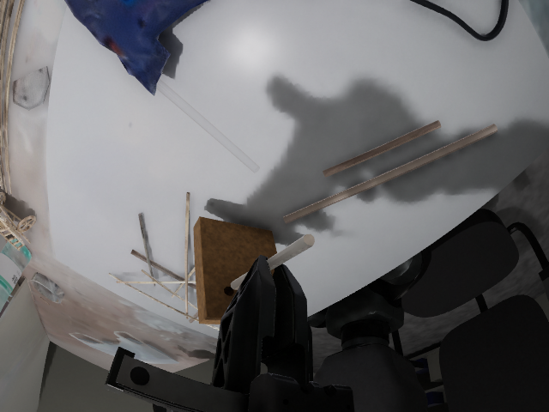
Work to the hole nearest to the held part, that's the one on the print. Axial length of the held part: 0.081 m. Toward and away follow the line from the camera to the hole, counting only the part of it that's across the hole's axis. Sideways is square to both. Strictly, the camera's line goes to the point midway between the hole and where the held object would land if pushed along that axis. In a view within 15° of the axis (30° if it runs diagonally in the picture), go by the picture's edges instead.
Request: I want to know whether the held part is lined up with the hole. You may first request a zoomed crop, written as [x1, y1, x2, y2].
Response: [190, 250, 290, 350]
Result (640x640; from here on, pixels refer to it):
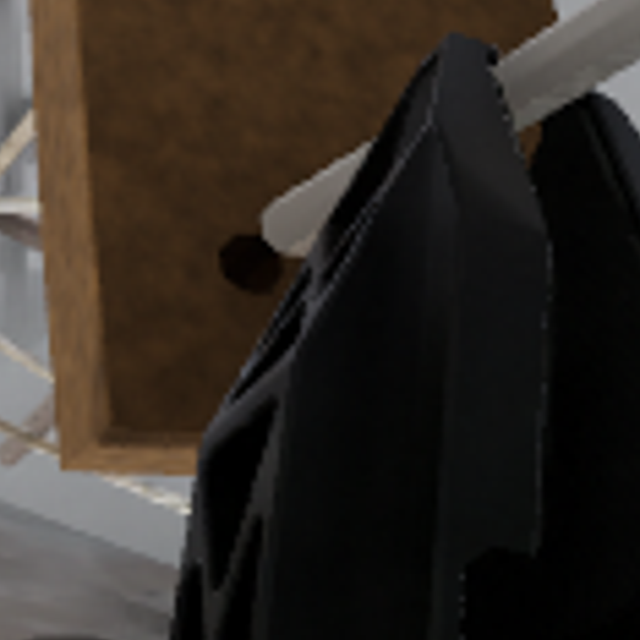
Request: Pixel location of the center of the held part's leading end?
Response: (290, 226)
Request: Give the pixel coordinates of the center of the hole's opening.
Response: (251, 262)
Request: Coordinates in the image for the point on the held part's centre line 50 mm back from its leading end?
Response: (535, 82)
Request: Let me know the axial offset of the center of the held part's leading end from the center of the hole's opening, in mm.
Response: 17 mm
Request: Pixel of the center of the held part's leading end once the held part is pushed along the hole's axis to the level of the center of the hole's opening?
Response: (226, 288)
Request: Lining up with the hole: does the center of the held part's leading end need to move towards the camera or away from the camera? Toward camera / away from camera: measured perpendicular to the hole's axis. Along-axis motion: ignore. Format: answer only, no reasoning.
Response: away
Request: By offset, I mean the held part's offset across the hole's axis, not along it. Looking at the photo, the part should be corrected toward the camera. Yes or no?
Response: No
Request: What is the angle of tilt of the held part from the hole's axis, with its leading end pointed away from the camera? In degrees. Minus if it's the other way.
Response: 8.3
